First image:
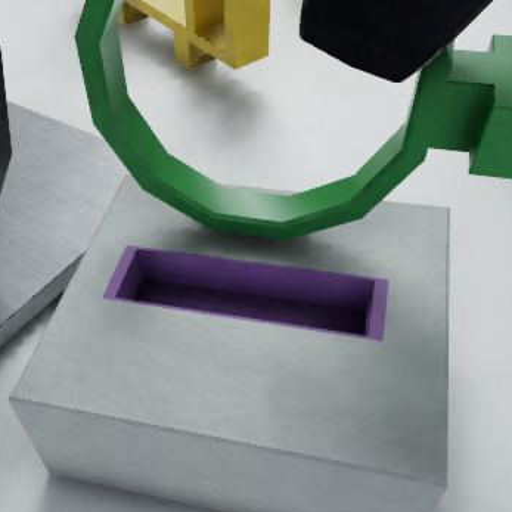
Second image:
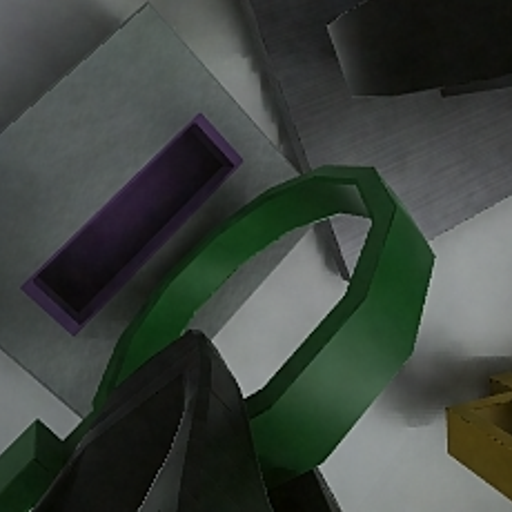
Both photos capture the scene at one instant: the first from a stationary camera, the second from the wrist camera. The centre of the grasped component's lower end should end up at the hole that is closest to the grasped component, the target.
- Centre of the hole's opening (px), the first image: (243, 289)
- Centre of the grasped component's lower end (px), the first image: (252, 219)
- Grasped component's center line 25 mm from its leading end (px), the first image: (254, 132)
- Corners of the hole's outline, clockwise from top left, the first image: (136, 248), (375, 280), (369, 336), (114, 297)
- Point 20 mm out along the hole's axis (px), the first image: (243, 224)
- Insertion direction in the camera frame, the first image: [0.07, 0.61, 0.79]
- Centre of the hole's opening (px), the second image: (139, 220)
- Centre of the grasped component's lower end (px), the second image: (200, 269)
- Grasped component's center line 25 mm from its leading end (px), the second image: (230, 292)
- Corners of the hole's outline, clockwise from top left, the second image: (31, 281), (194, 121), (235, 166), (80, 325)
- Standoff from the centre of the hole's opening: 3.3 mm
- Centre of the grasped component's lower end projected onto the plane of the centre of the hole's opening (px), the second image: (197, 267)
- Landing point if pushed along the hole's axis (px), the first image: (251, 229)

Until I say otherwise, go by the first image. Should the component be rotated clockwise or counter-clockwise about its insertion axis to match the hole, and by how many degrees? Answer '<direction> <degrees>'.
counter-clockwise 2

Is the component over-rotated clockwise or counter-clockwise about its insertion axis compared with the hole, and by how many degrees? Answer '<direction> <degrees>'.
clockwise 2

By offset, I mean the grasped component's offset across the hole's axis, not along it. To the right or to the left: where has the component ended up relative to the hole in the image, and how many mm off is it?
To the right, 1.9 mm

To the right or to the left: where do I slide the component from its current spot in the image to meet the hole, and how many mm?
To the left, 1.9 mm

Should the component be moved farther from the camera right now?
No

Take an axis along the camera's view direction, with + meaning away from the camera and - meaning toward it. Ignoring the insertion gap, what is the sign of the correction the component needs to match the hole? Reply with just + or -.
-

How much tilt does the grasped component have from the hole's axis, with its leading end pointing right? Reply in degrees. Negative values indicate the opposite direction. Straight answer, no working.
0
